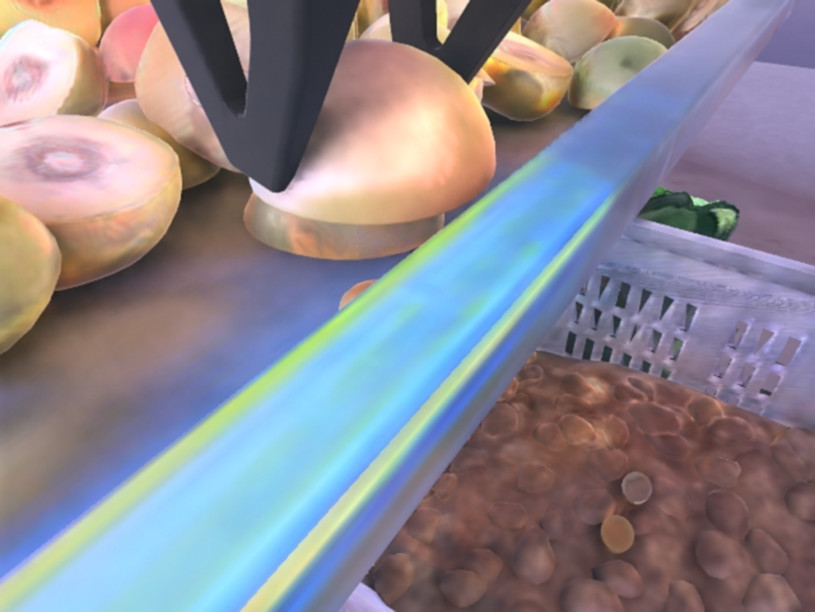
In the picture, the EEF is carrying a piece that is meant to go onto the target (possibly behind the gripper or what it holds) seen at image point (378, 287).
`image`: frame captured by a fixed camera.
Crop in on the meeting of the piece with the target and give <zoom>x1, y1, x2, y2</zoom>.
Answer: <zoom>130, 0, 540, 410</zoom>
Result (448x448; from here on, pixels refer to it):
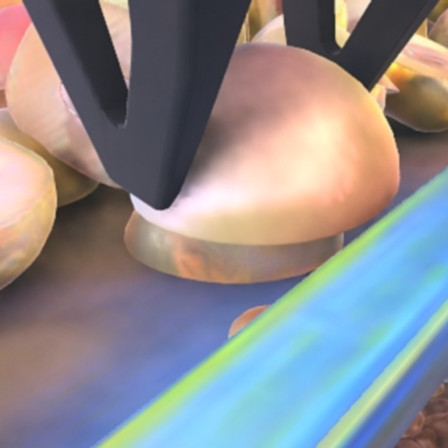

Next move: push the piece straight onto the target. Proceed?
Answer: Yes. It's lined up and straight, so guide it straight on.

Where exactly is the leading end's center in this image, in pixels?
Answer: (266,180)

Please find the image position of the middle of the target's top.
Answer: (271,313)

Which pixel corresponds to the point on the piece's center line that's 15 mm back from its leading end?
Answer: (261,107)

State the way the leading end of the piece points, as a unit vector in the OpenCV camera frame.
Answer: [0.02, 0.78, 0.63]

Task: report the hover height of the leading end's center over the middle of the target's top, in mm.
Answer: 36 mm

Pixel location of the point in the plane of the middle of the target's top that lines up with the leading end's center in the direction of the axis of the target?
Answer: (275,315)
